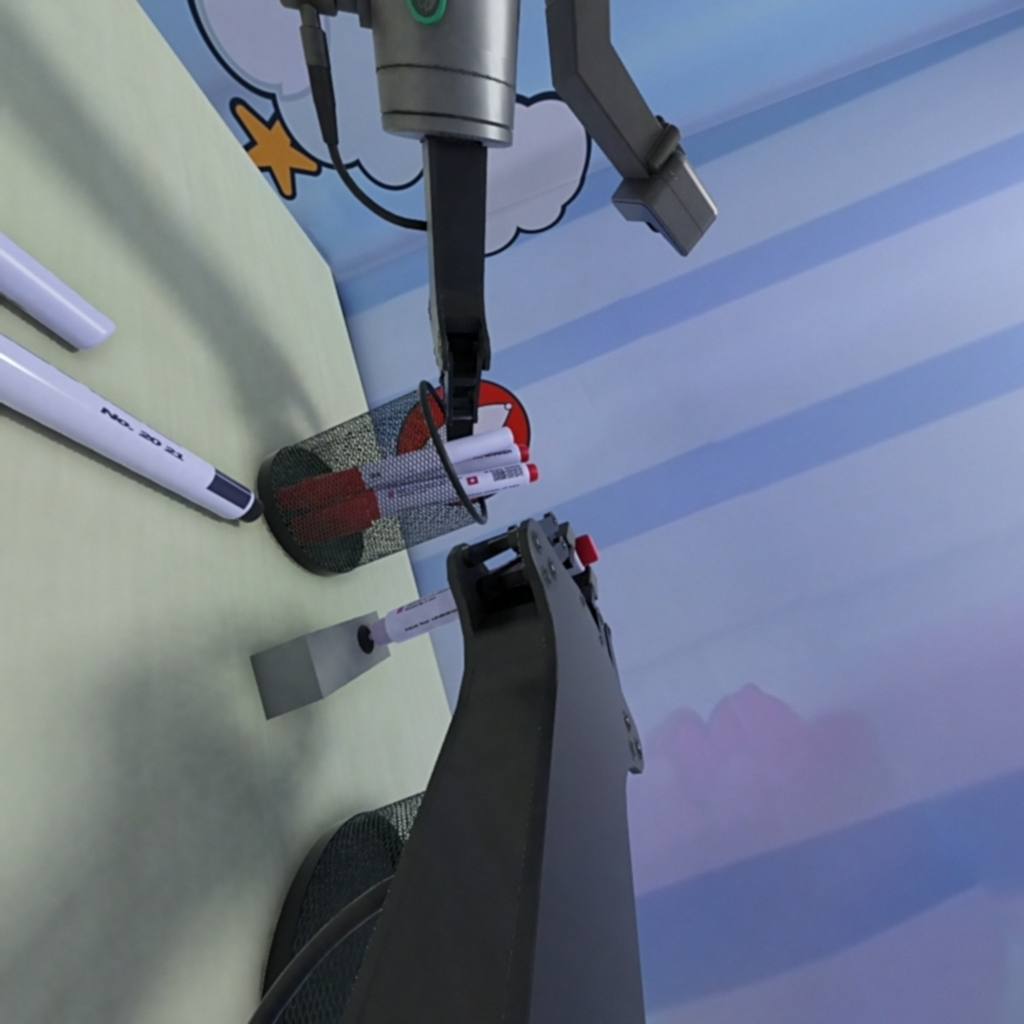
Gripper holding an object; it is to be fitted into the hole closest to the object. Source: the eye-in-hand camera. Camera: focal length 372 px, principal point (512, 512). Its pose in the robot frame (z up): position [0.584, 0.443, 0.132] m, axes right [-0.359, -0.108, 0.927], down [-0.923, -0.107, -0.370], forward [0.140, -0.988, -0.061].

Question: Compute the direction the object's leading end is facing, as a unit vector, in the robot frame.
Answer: [-0.02, -0.16, -0.99]
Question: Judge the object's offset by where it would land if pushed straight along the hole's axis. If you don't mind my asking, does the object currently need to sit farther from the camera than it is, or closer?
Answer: closer
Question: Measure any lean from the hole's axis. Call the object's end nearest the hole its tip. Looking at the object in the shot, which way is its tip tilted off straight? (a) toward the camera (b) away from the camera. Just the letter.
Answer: b
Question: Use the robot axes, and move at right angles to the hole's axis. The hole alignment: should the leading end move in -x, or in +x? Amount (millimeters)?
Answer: -x, 0.2 mm
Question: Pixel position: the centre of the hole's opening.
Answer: (365, 639)
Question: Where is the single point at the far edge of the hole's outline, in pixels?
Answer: (373, 636)
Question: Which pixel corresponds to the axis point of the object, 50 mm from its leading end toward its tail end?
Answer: (452, 603)
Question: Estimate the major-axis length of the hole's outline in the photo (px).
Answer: 30 px
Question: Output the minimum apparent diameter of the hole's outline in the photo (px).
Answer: 16 px
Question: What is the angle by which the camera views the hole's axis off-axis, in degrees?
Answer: 61°
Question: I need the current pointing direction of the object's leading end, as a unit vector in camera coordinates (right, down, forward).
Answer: [-0.89, 0.40, 0.22]
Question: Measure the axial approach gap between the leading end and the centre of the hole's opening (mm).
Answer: 1.4 mm
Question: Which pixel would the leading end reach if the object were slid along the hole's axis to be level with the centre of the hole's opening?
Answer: (367, 638)
